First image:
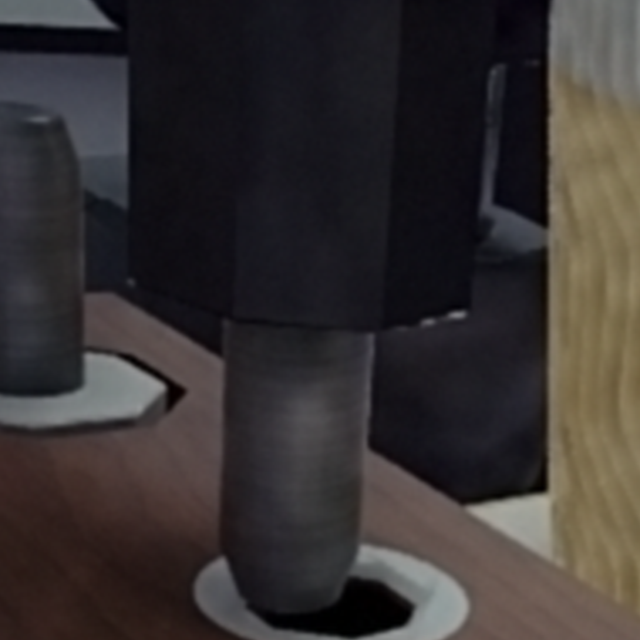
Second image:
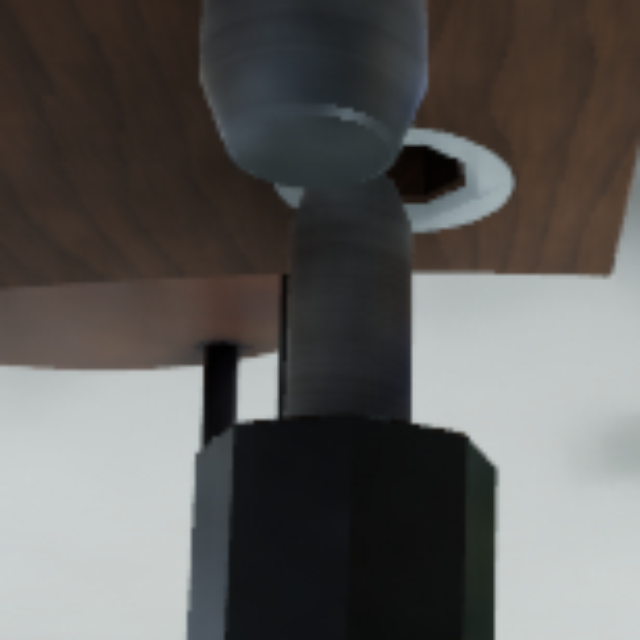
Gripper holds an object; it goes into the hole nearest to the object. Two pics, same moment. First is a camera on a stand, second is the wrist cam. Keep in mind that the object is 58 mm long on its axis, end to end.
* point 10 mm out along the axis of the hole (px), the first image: (341, 473)
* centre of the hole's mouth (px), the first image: (333, 595)
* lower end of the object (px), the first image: (288, 593)
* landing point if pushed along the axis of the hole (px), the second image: (351, 179)

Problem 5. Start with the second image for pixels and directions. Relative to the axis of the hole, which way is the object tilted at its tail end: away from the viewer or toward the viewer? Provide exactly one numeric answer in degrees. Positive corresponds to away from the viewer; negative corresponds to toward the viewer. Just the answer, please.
-1

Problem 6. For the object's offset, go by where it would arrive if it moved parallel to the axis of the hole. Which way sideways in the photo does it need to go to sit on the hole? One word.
right
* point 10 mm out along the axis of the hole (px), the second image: (393, 290)
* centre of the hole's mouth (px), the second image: (393, 183)
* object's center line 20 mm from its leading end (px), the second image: (348, 407)
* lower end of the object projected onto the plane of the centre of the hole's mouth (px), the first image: (288, 599)
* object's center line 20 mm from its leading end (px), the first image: (299, 336)
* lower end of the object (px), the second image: (351, 184)

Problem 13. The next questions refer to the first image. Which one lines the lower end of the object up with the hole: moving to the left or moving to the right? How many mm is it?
right, 3.3 mm

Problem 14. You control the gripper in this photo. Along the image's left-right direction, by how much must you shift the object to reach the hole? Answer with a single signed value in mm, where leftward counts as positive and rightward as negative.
-3.3 mm
